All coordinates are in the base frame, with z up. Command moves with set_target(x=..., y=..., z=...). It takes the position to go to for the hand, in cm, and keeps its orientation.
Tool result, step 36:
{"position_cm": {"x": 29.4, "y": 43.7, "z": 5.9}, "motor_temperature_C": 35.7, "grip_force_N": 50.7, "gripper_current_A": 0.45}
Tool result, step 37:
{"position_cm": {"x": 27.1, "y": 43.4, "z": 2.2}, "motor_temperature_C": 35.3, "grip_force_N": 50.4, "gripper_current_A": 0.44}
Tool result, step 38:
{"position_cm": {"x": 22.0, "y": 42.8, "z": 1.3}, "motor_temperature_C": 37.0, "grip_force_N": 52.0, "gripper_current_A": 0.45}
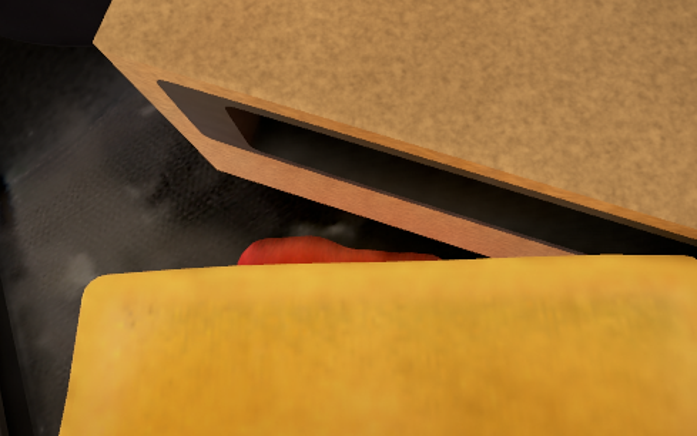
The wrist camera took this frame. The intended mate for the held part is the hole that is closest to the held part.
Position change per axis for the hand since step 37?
{"x": -5.1, "y": -0.6, "z": -0.9}
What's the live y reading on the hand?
42.8 cm
